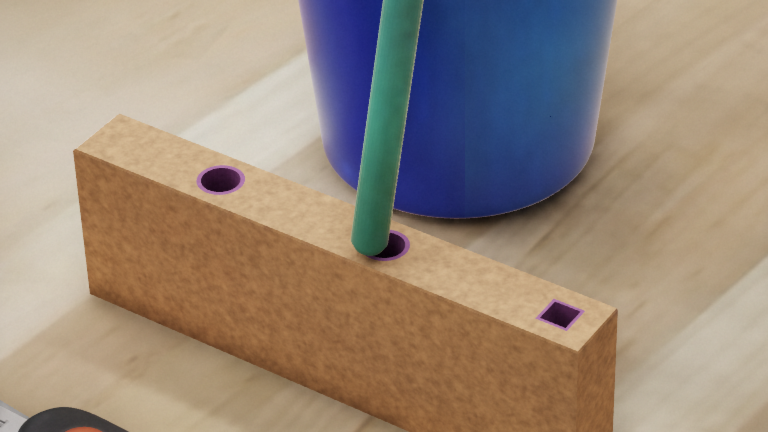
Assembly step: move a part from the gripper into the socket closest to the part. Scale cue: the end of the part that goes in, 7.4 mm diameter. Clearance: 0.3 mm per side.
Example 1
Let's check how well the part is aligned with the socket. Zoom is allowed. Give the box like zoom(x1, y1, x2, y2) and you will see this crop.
zoom(310, 110, 460, 260)
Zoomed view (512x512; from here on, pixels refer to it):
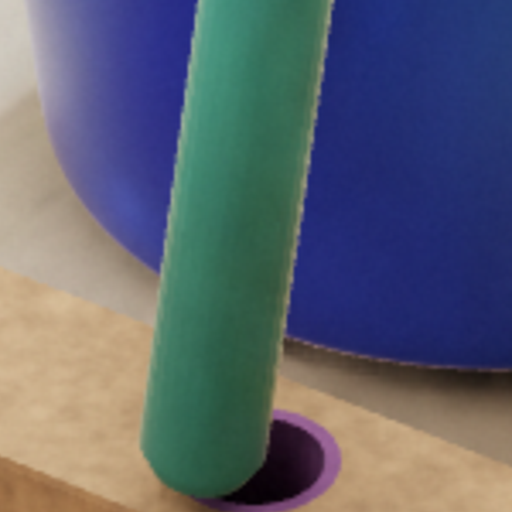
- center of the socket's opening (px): (255, 461)
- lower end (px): (199, 468)
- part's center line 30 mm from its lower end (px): (259, 33)
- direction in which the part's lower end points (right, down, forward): [-0.12, 0.81, 0.57]
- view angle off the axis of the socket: 51.2 deg
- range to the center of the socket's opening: 52.7 cm

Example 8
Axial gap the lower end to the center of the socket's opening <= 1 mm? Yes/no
yes
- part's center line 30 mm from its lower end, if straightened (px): (185, 46)
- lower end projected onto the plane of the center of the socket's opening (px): (199, 481)

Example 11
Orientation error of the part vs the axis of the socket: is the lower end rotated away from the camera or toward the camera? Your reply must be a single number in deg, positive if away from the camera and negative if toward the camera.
-2.8

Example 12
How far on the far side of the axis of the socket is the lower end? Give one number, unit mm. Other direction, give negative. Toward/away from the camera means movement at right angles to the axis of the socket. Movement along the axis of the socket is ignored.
-1.8

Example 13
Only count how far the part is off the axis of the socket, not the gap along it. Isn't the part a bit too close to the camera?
Yes

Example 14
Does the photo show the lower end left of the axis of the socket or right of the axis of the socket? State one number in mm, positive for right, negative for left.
-3.2

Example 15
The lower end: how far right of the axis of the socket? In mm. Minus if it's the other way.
-3.2

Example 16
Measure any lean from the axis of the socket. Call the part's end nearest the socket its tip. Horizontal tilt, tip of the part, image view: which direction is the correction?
Right

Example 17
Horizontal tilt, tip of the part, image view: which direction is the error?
Left
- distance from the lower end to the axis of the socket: 3.7 mm
